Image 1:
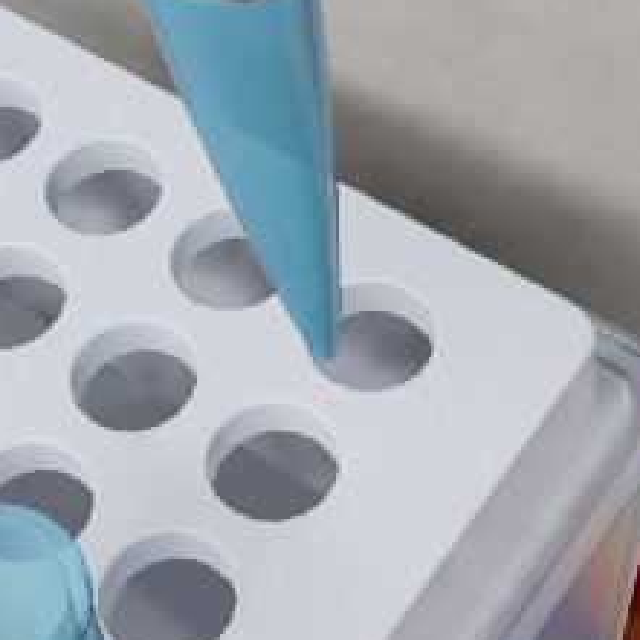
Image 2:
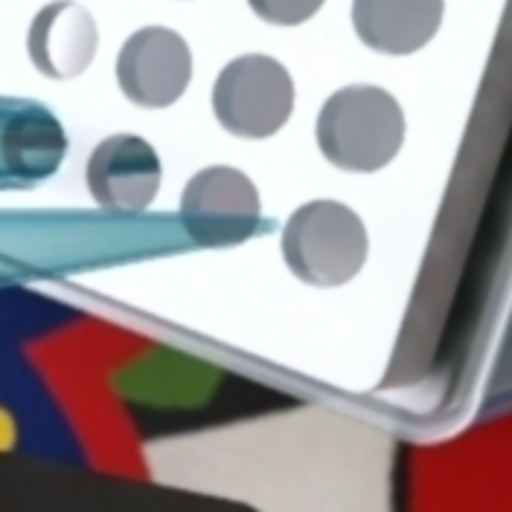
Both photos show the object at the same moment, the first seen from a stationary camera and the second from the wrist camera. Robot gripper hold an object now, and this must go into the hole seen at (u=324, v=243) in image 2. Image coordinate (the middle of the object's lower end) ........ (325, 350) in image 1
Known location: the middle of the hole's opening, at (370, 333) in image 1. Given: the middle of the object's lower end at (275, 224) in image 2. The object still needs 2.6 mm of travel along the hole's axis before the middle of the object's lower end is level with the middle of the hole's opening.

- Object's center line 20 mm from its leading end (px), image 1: (293, 227)
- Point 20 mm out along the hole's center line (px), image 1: (357, 141)
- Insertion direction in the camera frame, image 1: [0.15, 0.60, 0.78]
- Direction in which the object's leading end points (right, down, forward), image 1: [0.19, 0.42, 0.89]
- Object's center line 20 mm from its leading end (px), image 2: (120, 237)
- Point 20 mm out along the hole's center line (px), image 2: (217, 251)
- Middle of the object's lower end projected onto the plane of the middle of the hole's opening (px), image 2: (288, 223)
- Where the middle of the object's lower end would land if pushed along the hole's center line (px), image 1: (327, 372)

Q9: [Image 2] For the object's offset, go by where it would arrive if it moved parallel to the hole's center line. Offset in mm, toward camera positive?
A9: -3 mm

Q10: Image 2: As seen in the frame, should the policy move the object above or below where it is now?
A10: Below

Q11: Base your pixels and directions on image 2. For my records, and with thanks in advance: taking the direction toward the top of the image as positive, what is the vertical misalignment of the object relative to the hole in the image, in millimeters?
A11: +2 mm

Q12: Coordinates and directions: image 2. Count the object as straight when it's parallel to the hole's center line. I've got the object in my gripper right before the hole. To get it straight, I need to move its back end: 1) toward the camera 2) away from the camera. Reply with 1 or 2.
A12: 1

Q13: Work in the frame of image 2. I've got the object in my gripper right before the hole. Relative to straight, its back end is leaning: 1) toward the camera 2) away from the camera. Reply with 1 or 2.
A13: 2

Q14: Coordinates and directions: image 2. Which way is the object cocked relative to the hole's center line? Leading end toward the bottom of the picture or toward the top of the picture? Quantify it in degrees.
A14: 1 degree up

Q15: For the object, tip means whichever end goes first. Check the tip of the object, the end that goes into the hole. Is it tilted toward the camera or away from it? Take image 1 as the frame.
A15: Away from it

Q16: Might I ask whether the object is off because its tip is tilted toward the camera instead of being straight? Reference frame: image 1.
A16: No

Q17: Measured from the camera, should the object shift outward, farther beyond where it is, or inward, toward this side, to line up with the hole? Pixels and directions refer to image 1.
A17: Outward

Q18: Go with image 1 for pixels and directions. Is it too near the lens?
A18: Yes
